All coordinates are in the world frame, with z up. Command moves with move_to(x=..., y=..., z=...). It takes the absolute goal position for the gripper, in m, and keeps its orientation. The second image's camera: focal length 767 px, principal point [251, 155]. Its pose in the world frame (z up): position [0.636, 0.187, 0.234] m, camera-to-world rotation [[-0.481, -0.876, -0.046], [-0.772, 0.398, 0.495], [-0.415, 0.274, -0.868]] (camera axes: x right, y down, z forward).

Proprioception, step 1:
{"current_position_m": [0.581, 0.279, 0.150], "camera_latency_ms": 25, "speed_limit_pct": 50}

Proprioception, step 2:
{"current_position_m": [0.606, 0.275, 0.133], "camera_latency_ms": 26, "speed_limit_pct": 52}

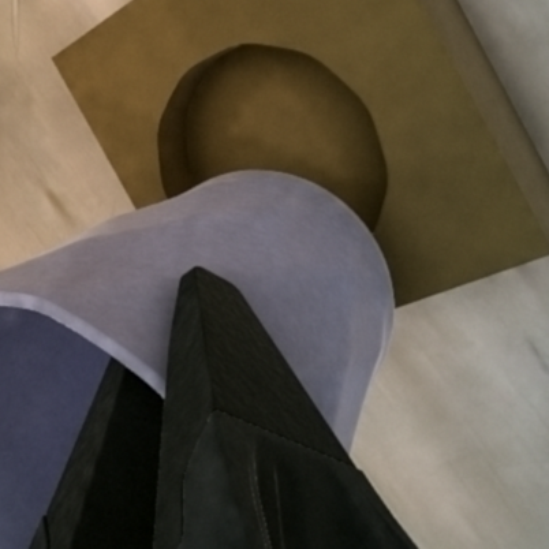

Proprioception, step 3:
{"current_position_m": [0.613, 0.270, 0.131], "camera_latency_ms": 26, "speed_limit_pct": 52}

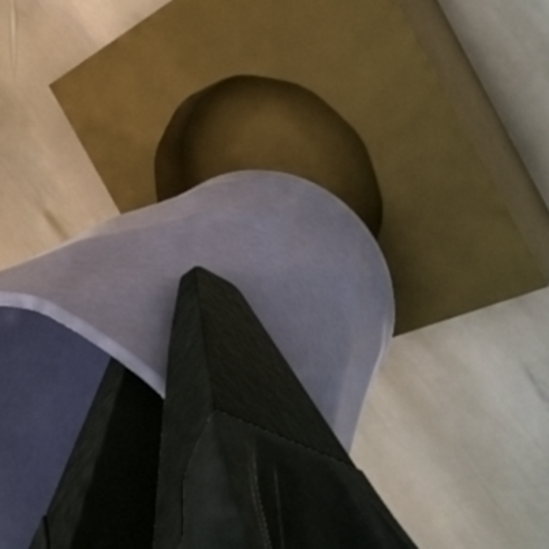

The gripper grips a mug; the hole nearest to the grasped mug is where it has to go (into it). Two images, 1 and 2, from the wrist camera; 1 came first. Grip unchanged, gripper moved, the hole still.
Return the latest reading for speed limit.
52%

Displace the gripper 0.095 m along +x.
move_to(x=0.708, y=0.270, z=0.131)
